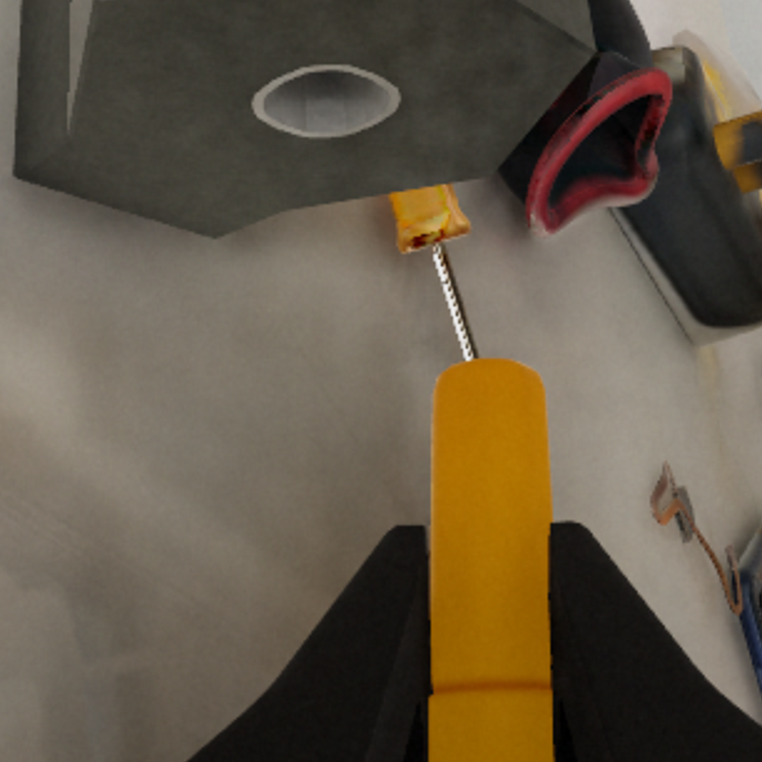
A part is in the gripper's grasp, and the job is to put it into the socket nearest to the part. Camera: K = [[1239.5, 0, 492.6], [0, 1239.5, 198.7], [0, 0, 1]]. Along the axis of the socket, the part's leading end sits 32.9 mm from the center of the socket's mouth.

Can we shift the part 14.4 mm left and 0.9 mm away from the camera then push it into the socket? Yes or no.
No. Tilt the part's tail end 6° right, pivoting on its leading end. Then make that move, and guide it straight in.
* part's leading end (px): [488, 369]
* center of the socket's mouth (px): [326, 103]
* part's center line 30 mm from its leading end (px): [494, 686]
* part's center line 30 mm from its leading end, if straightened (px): [526, 685]
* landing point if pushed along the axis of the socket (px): [454, 87]
